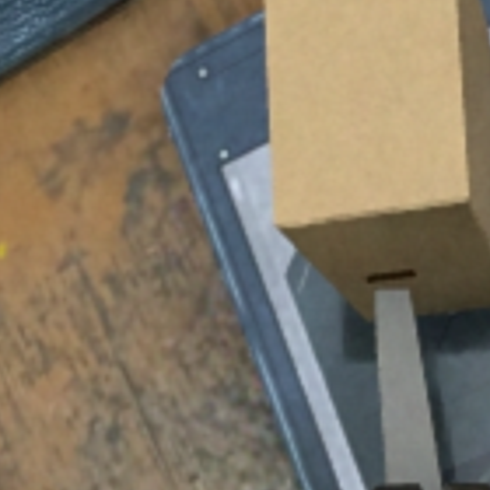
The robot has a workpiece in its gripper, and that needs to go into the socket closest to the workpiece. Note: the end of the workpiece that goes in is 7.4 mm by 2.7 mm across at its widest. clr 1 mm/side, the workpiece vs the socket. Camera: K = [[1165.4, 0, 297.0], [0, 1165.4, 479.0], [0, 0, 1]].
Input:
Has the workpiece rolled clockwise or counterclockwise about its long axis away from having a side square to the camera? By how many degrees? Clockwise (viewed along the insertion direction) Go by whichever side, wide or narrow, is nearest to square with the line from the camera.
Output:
Unclear from this view: somewhere between 45.0 degrees clockwise and 7.0 degrees clockwise. I'd look again from closer, or from another side.
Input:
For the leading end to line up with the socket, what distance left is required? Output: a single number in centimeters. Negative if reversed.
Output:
0.03
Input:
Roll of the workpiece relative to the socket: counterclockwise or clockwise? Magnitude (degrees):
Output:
Hard to tell from this view: somewhere between 29.0 degrees clockwise and 9.0 degrees counterclockwise. A closer look or another angle would help.
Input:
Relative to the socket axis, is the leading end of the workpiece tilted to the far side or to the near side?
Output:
Far side
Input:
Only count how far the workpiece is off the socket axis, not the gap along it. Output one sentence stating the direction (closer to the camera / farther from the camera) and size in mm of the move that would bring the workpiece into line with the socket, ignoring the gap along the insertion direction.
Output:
Move it 6.4 mm farther from the camera.
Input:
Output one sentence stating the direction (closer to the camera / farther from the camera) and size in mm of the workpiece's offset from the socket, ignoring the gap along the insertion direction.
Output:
The workpiece is 6.4 mm closer to the camera.
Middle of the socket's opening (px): (389, 276)
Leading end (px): (391, 292)
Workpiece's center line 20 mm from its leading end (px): (403, 388)
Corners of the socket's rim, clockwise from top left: (360, 276), (412, 269), (417, 276), (366, 283)
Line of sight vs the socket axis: 73.3 degrees
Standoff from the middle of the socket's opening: 0.49 cm
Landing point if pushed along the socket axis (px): (390, 265)
